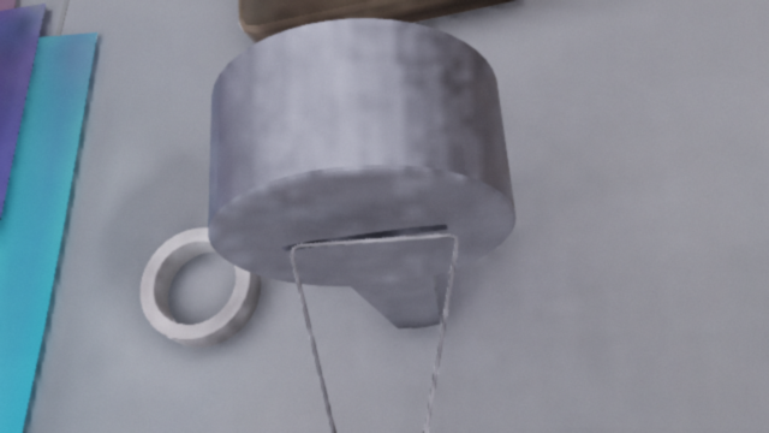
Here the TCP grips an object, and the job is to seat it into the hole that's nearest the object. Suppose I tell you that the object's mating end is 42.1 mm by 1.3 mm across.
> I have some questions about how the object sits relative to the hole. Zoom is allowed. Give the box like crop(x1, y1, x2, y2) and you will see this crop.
crop(220, 53, 600, 433)
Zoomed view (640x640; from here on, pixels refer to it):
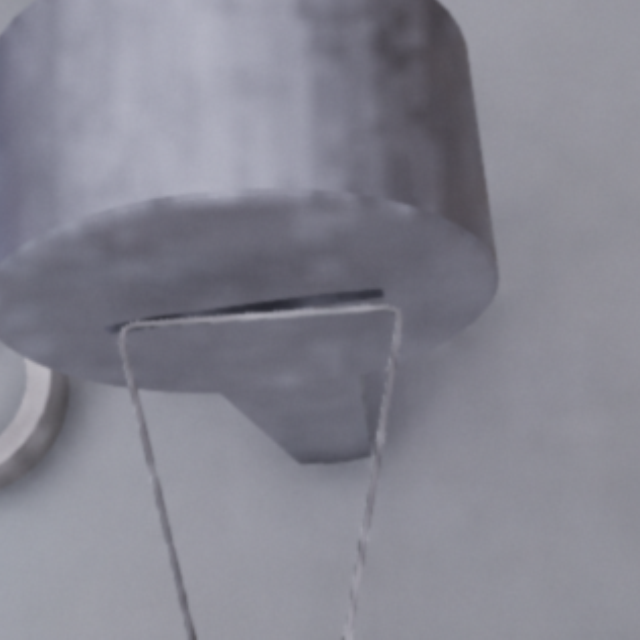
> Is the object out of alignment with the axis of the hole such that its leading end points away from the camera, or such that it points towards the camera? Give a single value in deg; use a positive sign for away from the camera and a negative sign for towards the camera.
1
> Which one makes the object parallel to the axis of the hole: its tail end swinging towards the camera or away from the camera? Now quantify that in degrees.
away, 1 degree
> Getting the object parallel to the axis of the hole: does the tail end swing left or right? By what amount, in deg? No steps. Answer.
right, 1 degree
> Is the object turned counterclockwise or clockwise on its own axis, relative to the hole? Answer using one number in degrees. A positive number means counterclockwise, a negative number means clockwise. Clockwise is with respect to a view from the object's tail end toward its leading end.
-8
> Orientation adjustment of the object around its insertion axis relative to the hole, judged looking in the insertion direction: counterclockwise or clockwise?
counterclockwise
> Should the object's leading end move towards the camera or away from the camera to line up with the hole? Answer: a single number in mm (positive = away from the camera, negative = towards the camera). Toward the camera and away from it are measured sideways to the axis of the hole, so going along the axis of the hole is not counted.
12.9
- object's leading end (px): (259, 312)
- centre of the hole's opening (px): (242, 310)
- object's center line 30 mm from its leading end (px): (268, 510)
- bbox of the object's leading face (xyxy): [122, 301, 398, 322]
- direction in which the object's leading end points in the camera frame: [-0.05, -0.91, 0.41]
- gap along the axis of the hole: 5.7 mm
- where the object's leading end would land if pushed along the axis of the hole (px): (257, 276)
